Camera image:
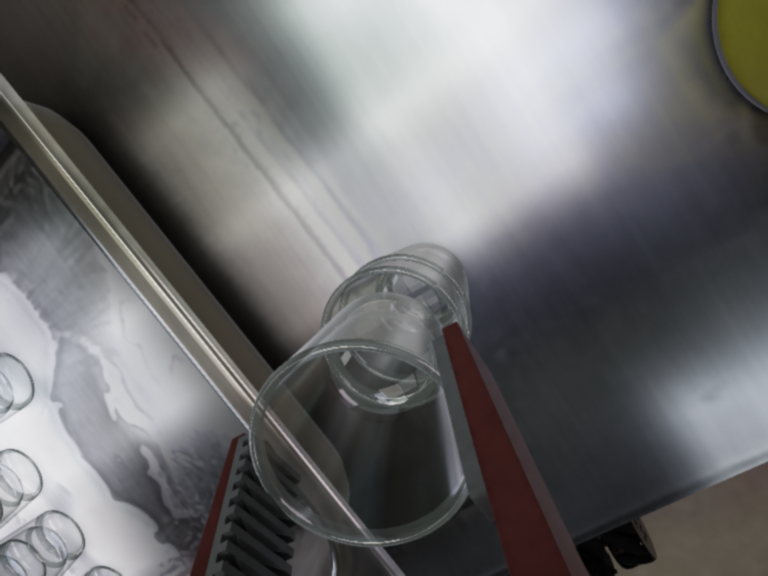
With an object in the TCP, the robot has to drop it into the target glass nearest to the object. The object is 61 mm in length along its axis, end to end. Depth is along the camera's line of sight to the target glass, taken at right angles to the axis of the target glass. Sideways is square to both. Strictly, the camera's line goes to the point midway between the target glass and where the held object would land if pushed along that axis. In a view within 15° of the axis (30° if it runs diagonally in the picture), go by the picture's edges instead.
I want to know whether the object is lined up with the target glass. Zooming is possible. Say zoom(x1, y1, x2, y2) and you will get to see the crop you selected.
zoom(210, 170, 540, 500)
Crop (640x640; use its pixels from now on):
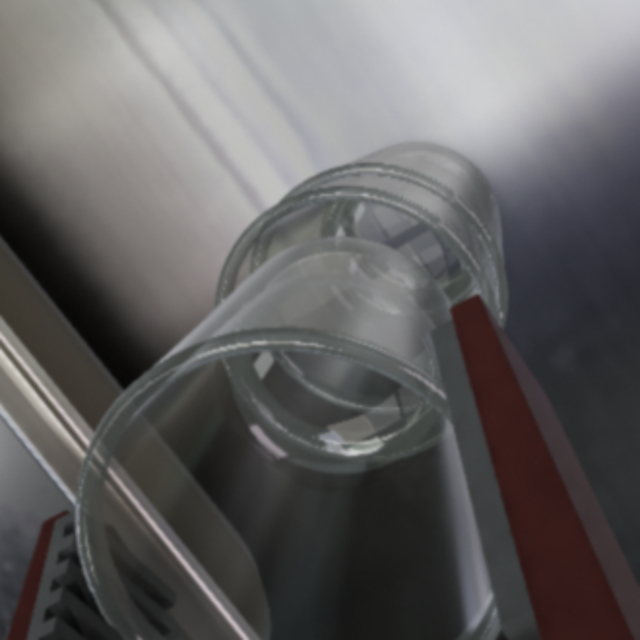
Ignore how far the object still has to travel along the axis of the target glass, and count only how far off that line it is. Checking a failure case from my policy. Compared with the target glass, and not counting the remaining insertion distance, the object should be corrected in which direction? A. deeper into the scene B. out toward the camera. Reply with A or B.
B
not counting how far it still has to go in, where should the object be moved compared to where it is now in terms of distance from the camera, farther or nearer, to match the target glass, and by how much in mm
nearer, 1 mm
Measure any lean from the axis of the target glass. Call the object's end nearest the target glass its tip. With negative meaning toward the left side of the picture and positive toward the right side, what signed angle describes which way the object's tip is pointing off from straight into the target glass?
-7°
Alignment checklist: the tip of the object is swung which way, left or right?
left
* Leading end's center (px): (344, 344)
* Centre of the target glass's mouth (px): (350, 331)
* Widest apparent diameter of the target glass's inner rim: 269 px
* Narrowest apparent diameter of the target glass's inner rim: 244 px
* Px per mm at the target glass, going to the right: 5.7
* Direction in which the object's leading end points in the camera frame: [0.11, -0.28, 0.95]
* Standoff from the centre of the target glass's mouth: 4 mm
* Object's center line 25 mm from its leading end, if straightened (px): (306, 406)
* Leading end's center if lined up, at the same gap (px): (345, 340)
